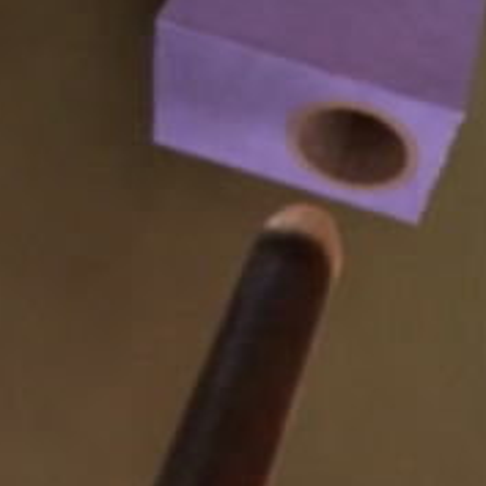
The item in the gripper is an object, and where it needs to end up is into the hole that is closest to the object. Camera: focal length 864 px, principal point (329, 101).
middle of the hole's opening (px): (351, 148)
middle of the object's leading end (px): (307, 222)
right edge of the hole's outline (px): (406, 166)
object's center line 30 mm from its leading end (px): (229, 436)
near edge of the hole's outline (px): (364, 111)
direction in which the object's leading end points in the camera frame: [0.27, -0.69, 0.67]
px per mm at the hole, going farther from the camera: 4.2
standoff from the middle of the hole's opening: 18.9 mm
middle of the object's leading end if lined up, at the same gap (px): (319, 249)
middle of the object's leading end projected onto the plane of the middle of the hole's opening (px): (341, 120)
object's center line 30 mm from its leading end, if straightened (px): (235, 438)
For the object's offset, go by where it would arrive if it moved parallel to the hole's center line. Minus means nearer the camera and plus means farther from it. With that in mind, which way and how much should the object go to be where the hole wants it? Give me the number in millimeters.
+5.4 mm
